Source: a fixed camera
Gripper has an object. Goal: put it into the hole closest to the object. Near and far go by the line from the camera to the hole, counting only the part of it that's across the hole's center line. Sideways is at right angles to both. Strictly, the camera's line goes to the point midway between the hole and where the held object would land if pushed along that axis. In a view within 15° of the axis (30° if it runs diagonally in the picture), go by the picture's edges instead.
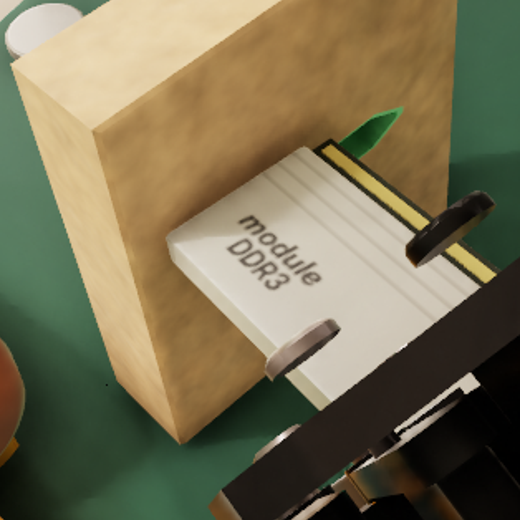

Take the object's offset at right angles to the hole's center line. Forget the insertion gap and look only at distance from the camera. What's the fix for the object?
Move it away from the camera.
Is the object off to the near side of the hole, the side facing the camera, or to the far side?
near
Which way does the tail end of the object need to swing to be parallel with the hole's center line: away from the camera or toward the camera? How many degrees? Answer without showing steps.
away, 4 degrees
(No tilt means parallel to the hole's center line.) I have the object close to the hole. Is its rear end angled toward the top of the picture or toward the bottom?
Bottom
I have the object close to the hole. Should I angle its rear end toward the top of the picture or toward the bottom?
Top
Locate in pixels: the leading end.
(250, 192)
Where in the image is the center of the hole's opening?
(328, 166)
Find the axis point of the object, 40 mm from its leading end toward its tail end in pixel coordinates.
(445, 364)
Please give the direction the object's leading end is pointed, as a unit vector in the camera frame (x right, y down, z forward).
[-0.58, -0.53, 0.62]
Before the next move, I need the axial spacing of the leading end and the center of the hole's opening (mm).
2.4 mm
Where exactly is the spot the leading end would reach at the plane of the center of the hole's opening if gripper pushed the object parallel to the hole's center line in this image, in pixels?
(239, 183)
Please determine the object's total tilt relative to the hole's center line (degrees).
5 degrees
